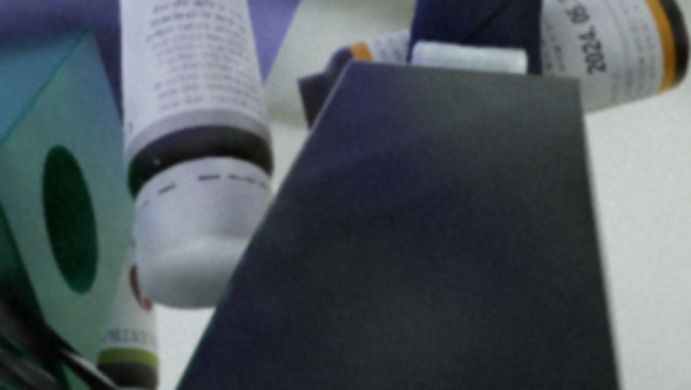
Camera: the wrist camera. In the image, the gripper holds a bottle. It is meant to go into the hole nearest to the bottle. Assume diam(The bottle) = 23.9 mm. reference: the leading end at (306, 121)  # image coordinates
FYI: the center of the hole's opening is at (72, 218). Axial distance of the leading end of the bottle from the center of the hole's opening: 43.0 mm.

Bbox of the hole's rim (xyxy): [42, 145, 97, 294]
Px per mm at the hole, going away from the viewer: 1.9
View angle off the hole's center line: 72.5 deg
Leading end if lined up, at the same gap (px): (314, 156)
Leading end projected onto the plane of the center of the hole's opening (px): (67, 180)
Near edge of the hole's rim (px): (46, 226)
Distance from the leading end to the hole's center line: 7 mm
